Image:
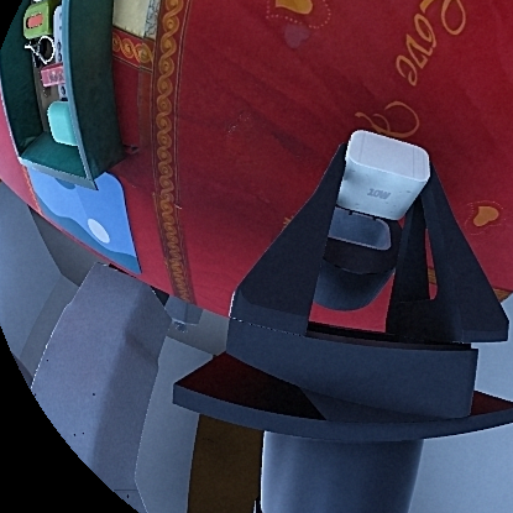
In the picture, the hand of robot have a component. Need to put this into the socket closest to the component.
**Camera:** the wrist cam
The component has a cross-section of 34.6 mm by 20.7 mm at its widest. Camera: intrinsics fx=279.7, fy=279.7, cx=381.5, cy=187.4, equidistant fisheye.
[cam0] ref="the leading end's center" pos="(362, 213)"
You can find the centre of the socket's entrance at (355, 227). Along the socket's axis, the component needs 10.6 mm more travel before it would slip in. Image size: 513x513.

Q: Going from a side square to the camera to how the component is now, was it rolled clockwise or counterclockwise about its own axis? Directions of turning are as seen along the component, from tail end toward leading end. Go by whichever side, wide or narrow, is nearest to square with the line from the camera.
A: Counterclockwise
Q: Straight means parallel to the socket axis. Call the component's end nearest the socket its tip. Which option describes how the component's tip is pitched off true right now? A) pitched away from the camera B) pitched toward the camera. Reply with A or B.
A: A
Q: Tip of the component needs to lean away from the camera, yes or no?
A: No
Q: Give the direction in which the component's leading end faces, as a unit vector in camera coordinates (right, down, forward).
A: [-0.30, 0.59, 0.75]
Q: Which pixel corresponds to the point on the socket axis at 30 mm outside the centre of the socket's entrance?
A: (375, 184)
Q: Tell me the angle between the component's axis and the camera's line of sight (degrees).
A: 35°
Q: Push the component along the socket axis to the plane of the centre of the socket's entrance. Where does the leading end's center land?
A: (356, 227)
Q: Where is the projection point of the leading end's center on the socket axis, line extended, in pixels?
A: (362, 213)
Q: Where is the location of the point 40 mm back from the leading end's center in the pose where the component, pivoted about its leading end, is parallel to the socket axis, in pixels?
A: (392, 149)
